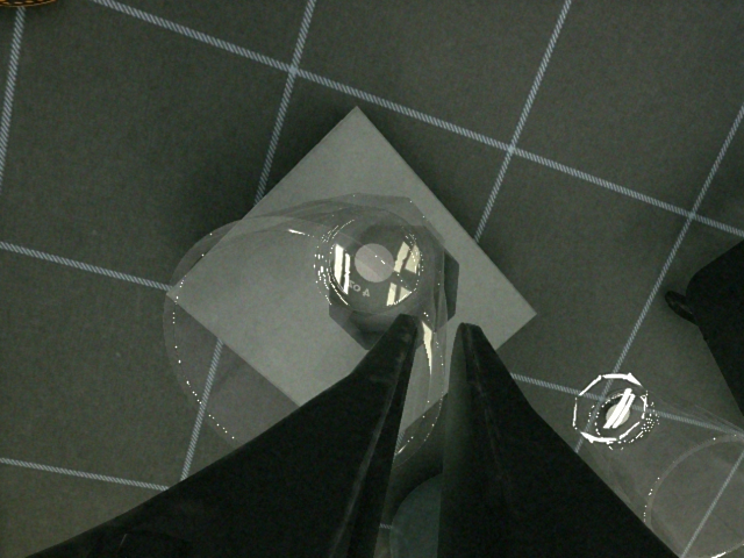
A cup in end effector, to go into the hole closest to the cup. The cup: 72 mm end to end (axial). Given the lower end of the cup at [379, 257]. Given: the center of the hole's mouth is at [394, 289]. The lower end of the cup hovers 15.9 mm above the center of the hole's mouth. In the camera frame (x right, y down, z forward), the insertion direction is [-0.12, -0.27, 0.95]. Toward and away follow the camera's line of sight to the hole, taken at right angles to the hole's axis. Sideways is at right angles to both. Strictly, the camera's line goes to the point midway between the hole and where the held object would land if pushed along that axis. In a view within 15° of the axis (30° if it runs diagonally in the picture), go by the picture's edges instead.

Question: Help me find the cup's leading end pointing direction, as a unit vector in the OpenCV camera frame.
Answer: [0.27, -0.36, 0.89]
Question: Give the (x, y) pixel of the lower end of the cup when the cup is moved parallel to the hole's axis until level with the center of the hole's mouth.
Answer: [373, 247]
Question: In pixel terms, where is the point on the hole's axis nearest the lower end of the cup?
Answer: [401, 302]
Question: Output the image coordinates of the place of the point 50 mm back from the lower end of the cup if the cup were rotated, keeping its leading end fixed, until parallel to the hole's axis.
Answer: [407, 302]
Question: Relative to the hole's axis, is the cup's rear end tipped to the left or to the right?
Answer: left
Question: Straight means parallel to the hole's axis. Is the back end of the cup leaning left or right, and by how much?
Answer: Left, 23°
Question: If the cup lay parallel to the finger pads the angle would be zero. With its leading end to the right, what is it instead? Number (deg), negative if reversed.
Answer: 5
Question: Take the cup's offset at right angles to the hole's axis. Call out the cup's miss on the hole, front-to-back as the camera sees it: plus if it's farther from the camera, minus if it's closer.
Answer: -19.0 mm
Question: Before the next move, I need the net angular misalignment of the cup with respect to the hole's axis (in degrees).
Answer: 23 deg
